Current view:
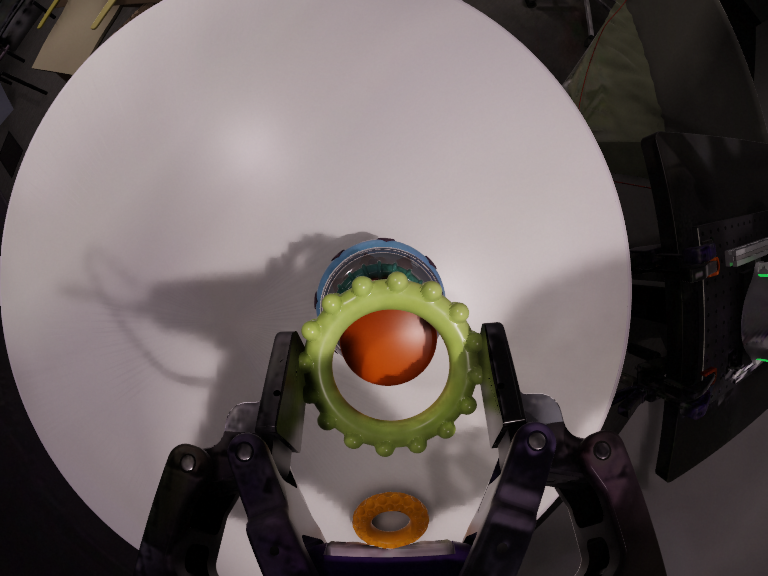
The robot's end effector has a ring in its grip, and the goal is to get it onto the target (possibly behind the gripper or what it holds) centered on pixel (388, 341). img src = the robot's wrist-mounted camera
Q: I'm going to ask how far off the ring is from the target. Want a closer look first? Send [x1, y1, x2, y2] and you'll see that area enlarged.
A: [230, 180, 500, 450]
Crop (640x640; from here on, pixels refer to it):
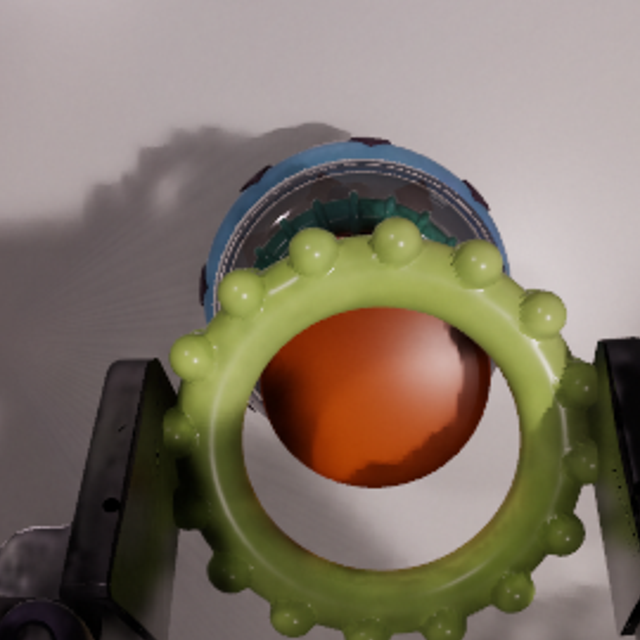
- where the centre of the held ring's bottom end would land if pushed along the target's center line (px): (378, 415)

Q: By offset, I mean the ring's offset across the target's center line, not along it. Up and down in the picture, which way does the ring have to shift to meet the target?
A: Up

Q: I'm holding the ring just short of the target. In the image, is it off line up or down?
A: down
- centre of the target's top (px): (376, 382)
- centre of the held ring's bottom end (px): (382, 433)
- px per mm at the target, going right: 5.9
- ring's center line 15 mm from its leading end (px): (381, 460)

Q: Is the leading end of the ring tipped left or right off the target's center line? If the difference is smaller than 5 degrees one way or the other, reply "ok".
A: ok

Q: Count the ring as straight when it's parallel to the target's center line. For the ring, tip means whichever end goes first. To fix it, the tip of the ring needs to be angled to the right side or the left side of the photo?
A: It needs to be angled to the left side.
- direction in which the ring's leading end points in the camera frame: [0.03, -0.04, 1.00]

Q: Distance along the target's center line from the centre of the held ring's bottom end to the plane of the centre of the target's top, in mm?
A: Hard to tell from nearly end-on: roughly 0 to 14 mm. A look from the side would help.
